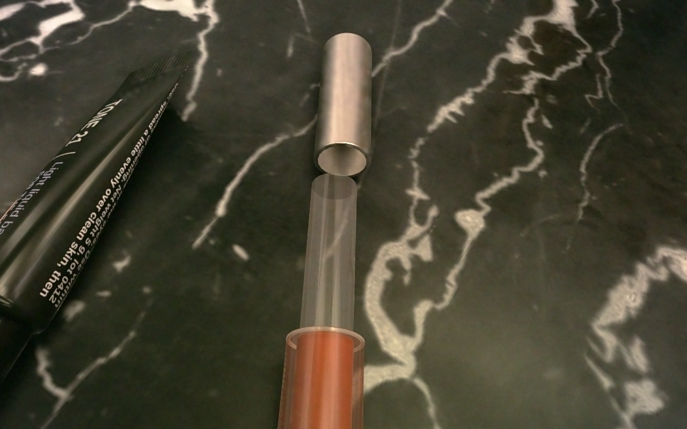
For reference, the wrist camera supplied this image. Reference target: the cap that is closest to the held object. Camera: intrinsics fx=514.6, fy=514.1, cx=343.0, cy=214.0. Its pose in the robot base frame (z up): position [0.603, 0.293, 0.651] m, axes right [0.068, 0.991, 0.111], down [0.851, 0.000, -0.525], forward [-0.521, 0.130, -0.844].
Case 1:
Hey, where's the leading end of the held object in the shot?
(334, 186)
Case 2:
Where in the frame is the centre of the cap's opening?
(342, 161)
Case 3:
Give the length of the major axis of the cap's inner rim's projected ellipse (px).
48
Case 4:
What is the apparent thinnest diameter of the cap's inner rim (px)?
30
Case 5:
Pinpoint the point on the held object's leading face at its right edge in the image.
(356, 187)
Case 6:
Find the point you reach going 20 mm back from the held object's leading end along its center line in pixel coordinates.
(329, 263)
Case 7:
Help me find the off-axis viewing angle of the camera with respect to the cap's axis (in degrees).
52
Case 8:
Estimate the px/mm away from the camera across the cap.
2.5
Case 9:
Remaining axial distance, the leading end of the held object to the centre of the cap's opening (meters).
0.0090 m
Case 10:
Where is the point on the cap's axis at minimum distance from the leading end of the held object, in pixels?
(340, 191)
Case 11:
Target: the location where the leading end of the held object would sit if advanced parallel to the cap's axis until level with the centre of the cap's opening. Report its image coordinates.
(336, 156)
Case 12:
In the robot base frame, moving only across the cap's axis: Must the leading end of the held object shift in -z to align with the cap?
Yes
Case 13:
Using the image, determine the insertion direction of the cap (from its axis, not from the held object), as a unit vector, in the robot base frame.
[-0.99, 0.11, 0.00]
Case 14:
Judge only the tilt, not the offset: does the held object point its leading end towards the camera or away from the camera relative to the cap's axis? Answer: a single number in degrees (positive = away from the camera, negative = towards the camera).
1
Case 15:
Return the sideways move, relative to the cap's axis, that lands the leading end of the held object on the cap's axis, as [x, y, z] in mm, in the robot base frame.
[0.2, 1.7, -1.9]
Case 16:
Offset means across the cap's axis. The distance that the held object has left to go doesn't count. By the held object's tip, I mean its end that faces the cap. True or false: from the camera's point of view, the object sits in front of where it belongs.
True
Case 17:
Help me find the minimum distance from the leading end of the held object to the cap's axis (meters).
0.0025
